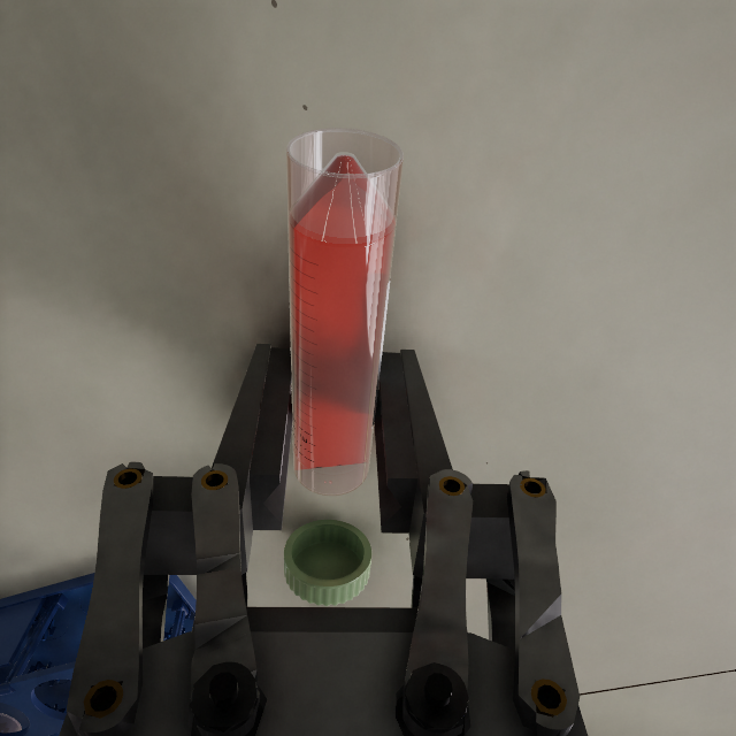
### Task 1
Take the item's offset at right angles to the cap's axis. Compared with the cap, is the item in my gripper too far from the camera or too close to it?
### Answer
It's too far from the camera.

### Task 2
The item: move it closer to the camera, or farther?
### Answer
Closer

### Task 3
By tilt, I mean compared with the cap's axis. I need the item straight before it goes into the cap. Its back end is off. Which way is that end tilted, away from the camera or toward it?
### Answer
Toward the camera.

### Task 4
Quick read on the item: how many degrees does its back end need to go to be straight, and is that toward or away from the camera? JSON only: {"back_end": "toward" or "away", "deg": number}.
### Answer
{"back_end": "away", "deg": 13}
